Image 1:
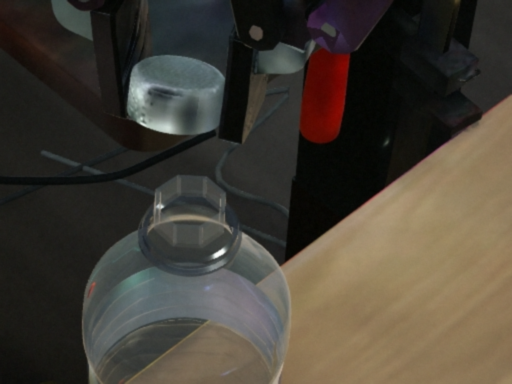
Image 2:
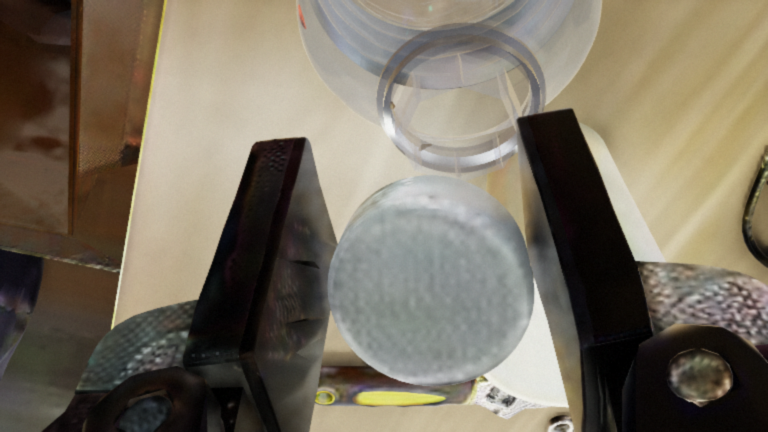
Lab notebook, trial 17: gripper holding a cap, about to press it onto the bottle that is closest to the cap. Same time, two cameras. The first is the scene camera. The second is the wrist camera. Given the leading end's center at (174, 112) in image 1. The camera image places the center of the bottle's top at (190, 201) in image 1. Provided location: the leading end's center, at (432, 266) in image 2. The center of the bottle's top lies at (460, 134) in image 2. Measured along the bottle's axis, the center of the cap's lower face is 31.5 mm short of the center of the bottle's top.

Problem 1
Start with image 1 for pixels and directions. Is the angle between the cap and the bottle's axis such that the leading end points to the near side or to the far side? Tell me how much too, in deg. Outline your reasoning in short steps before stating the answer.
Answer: Leading end at (174, 112)
10 mm back along its center line: (178, 78)
If it were straight, that would be at (174, 86)
The difference has a component of 9.2 px to the far side
At about 2.64 px/mm, that's 9.2 / 2.64 = 3.5 mm
Its rear end leans asin(3.5 / 10) = 20° that way, so its leading end points to the near side
Answer: Near side, 20°

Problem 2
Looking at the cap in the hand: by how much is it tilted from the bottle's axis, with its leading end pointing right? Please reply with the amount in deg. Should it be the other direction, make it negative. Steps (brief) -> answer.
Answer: Leading end at (174, 112)
10 mm back along its center line: (178, 78)
If it were straight, that would be at (174, 86)
The difference has a component of 4.5 px right
At about 3.8 px/mm, that's 4.5 / 3.8 = 1.2 mm
Its rear end leans asin(1.2 / 10) = 7° that way, so its leading end points left
Answer: -7

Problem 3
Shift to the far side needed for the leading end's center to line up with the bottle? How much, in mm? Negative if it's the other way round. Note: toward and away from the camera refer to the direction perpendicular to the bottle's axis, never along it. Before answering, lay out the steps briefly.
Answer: Image 1: leading end at (174, 112), bottle at (190, 201)
Image 2: leading end at (432, 266), bottle at (460, 134)
Let g be the gap along the axis, d the offset away from image 1's camera, and s the offset to the right in image 1
s ≈ -4.4 mm
In image 1 it looks 23.7 mm out along the axis: 0.66 g + 0.75 d + 0.01 s = 23.7
In image 2 it looks 17.3 mm out along the axis: 0.61 g - 0.75 d - 0.28 s = 17.3
Solving: g = 31.3 mm, d = 4.1 mm
Answer: -4.1

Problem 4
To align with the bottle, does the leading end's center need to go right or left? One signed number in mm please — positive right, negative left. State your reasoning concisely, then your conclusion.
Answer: Leading end at (174, 112), bottle at (190, 201)
Gap along the axis ≈ 31.5 mm
Pushed straight on, it lands at (174, 191)
Its miss has a component of 15.6 px left
Scale that way ≈ 3.54 px/mm
Offset = 15.6 / 3.54 = 4.4 mm
Answer: 4.4
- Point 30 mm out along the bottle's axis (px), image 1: (190, 127)
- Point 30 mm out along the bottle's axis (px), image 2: (474, 265)
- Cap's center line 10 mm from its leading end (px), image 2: (431, 300)
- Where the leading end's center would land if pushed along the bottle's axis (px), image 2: (425, 127)
